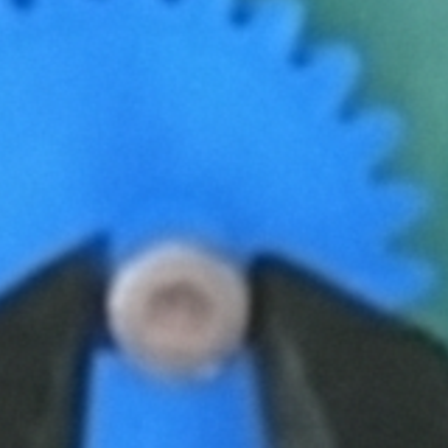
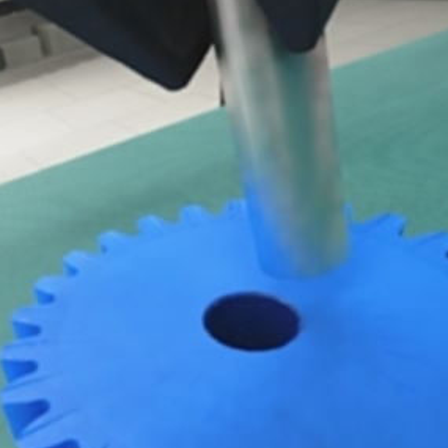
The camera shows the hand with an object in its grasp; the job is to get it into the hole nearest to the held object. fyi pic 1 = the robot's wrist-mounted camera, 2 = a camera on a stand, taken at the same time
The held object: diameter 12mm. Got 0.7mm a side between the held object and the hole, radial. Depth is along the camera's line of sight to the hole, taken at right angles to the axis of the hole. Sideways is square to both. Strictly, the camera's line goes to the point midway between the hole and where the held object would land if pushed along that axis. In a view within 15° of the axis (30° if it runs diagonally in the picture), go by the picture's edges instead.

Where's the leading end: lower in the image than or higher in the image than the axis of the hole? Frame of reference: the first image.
higher
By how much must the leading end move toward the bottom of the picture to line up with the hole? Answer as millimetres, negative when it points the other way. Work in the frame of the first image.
+7.6
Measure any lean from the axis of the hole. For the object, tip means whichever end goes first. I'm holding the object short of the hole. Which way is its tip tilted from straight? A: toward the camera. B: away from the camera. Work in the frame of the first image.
B
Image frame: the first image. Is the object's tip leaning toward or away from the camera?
It's leaning away from the camera.
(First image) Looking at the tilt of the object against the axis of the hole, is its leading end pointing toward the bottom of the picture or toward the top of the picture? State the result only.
up
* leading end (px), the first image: (165, 239)
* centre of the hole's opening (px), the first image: (115, 290)
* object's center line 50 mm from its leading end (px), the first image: (181, 313)
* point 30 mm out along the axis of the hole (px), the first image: (192, 329)
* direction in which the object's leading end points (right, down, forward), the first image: [-0.06, -0.02, 1.00]
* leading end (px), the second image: (303, 260)
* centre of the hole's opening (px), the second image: (251, 319)
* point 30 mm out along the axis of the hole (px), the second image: (262, 123)
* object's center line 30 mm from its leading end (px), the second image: (267, 39)
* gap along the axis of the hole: 8.4 mm
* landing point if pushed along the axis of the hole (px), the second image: (298, 306)
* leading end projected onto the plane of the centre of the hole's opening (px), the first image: (145, 232)
